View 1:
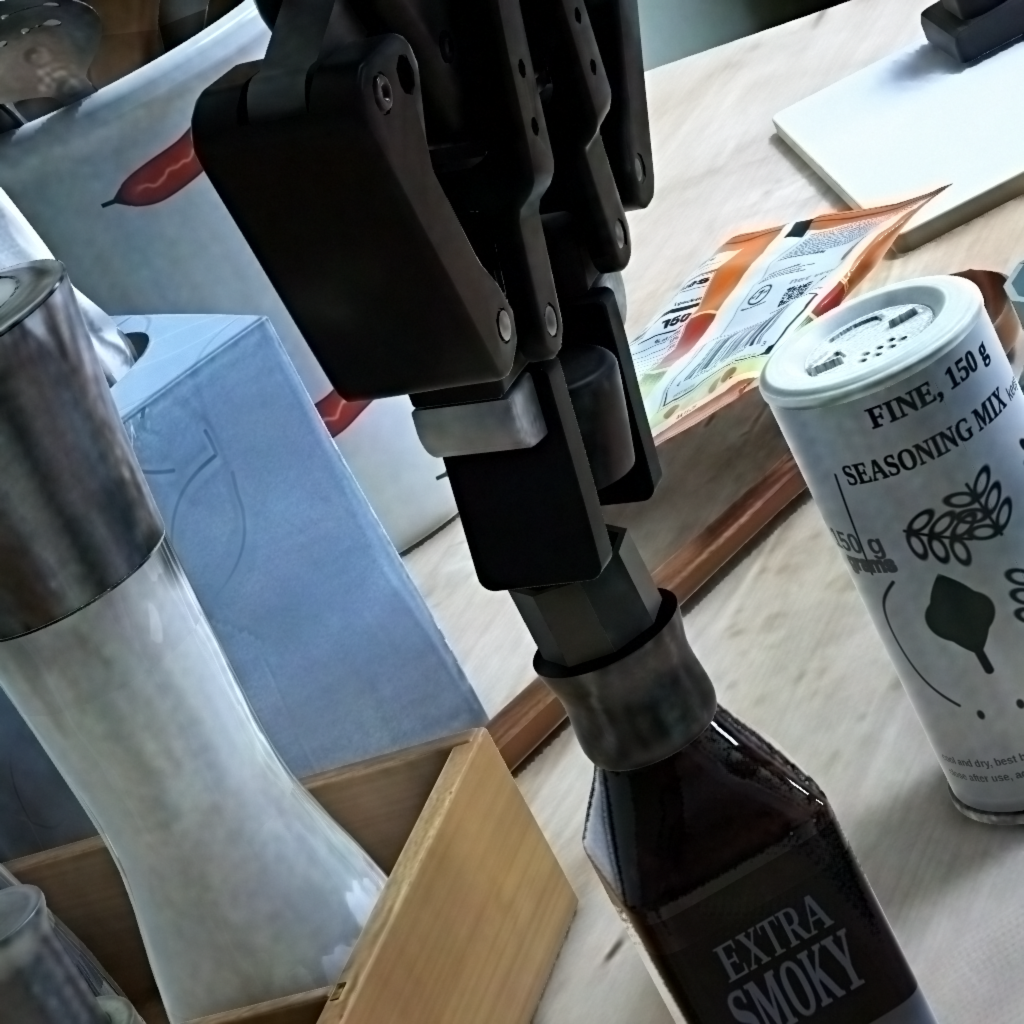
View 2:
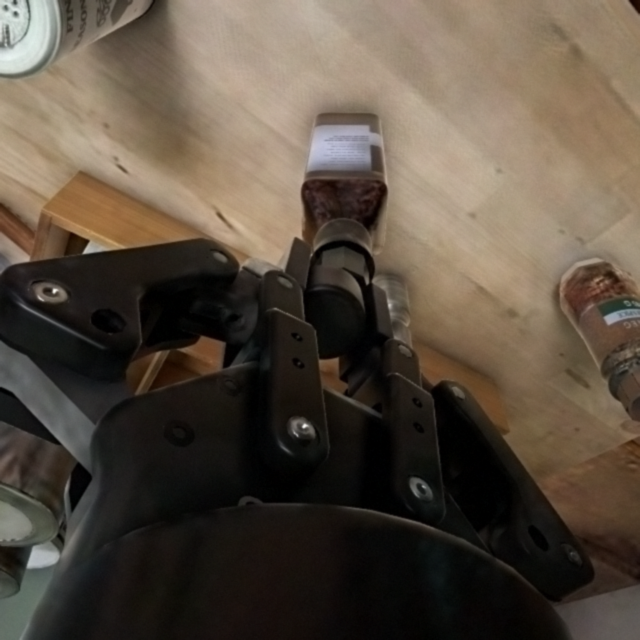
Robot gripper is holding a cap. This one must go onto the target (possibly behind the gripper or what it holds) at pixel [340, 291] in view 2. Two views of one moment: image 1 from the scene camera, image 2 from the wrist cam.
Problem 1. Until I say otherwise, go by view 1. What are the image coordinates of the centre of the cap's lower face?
(556, 473)
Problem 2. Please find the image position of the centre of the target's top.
(567, 559)
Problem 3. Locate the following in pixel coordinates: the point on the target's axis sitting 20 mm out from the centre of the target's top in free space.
(515, 458)
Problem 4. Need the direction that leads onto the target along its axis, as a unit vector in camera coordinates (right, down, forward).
[0.43, 0.83, 0.35]
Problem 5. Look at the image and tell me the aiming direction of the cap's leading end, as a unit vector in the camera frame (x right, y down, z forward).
[0.21, 0.91, 0.36]
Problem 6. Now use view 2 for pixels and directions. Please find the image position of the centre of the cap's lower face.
(324, 300)
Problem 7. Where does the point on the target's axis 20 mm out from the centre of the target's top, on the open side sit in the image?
(338, 327)
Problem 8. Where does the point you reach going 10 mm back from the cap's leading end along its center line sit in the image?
(324, 313)
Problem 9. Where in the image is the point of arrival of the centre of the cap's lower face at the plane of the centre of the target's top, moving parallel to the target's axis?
(325, 279)
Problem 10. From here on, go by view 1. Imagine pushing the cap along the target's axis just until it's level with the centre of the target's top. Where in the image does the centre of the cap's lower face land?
(587, 534)
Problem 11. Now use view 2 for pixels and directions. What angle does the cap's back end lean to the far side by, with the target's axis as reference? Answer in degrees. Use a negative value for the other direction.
-13
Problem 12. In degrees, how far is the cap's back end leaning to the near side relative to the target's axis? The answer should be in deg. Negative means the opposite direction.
13
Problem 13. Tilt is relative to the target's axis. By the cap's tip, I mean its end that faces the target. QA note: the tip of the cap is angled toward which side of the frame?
Left
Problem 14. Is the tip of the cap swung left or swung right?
It's swung left.
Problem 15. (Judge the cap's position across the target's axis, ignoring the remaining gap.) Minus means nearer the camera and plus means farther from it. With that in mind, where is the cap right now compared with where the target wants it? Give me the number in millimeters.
-5 mm
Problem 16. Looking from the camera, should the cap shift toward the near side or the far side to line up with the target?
Far side
